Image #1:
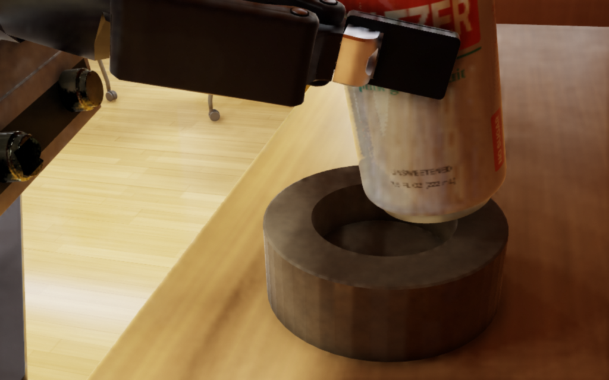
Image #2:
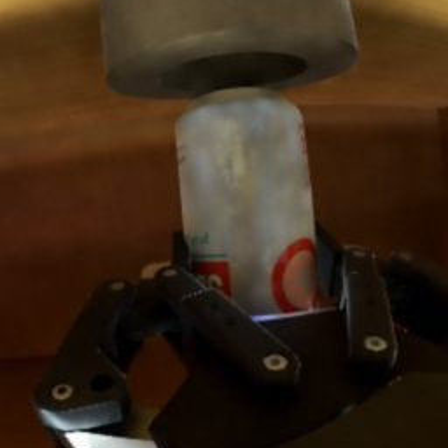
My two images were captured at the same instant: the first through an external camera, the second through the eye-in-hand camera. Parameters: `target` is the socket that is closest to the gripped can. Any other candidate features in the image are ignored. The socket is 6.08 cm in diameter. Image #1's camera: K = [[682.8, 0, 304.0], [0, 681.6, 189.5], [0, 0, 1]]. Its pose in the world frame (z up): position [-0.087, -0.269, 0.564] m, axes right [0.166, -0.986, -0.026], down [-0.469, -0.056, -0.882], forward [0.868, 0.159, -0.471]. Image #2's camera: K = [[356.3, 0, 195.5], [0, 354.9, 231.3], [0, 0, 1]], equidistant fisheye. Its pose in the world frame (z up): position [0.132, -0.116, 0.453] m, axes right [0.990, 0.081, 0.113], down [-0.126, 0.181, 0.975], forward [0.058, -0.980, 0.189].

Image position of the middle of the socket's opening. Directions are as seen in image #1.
[383, 216]

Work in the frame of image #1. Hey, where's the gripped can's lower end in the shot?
[435, 193]

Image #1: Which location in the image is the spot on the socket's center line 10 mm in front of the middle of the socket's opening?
[384, 195]

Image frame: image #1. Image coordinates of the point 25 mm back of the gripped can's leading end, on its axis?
[428, 139]

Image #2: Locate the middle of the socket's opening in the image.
[233, 74]

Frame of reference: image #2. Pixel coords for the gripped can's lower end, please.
[236, 105]

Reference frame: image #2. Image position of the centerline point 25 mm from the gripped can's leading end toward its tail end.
[242, 157]

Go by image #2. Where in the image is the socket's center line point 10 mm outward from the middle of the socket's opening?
[236, 97]

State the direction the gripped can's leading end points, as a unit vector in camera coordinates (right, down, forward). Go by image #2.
[-0.09, -1.00, -0.01]

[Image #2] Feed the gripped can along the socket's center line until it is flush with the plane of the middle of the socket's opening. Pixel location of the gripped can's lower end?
[233, 84]

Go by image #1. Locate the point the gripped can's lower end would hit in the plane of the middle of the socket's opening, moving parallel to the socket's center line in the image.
[433, 214]

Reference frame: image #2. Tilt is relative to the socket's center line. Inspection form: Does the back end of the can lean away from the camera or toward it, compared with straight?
The back end leans 10.3° toward the camera.

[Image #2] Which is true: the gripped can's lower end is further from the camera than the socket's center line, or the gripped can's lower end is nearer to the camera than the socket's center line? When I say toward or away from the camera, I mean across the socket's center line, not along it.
Further

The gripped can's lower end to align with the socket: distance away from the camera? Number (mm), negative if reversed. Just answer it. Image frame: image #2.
-21.2

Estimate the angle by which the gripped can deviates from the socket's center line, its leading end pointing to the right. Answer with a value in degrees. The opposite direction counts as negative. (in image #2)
0.2

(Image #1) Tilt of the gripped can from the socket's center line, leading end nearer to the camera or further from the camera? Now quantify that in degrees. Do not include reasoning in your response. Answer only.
Further, 2.3 degrees
